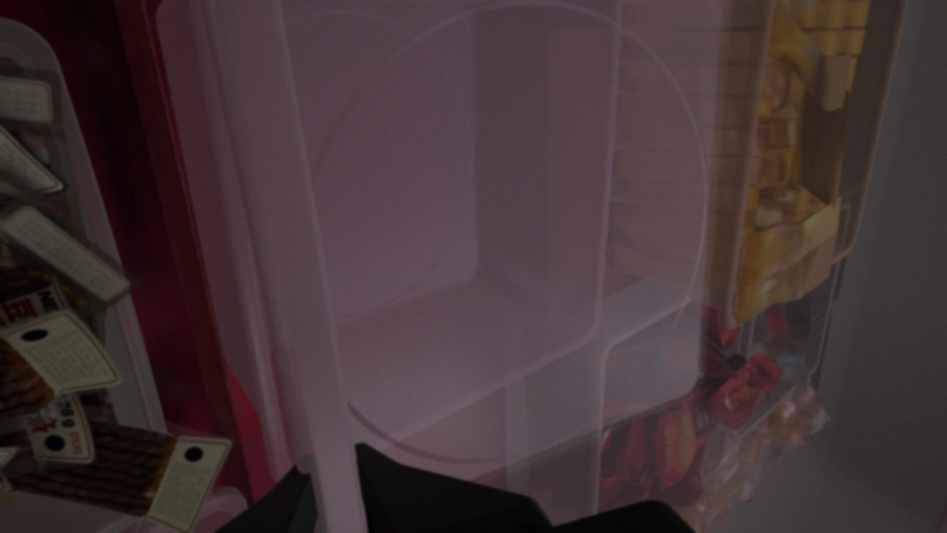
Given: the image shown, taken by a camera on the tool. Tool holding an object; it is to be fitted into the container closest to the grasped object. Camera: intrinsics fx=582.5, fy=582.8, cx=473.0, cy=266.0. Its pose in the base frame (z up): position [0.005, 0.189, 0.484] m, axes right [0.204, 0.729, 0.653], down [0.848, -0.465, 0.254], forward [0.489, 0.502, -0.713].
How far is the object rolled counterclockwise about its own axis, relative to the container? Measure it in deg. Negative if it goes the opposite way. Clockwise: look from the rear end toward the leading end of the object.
1

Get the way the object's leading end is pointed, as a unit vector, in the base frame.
[0.10, 0.22, -0.97]

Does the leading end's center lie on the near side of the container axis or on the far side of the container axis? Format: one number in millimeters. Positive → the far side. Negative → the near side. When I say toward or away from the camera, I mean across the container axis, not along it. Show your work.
Leading end at (536, 252), container at (468, 207)
Gap along the axis ≈ 81.9 mm
Pushed straight in, it lands at (441, 221)
Its miss has a component of 21.9 px to the near side
Scale that way ≈ 1.18 px/mm
Offset = 21.9 / 1.18 = 18.6 mm
Answer: -18.6

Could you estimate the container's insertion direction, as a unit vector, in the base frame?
[0.00, 0.00, -1.00]

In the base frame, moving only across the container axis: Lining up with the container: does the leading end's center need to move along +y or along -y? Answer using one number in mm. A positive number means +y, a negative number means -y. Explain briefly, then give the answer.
Move toward the bottom of the picture ≈ -13.9 mm, along [0.79, -0.62, 0.00]
Move to the far side ≈ 18.5 mm, along [0.62, 0.79, 0.00]
y: -13.9 × -0.62 + 18.5 × 0.79 = 23.2 mm
Answer: 23.2

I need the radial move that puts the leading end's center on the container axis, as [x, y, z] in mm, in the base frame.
[0.4, 23.2, 0.0]

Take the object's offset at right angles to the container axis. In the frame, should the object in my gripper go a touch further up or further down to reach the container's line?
up

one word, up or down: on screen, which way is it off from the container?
down

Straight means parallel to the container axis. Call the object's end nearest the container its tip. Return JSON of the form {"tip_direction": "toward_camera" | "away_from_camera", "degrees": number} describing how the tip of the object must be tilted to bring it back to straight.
{"tip_direction": "toward_camera", "degrees": 14}

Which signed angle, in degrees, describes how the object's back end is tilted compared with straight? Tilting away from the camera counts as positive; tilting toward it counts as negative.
-14°

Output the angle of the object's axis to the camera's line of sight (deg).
36

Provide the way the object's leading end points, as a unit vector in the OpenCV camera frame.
[-0.45, -0.26, 0.85]

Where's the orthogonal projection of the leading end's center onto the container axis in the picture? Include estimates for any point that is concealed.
(565, 234)

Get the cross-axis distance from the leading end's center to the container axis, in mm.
23.2
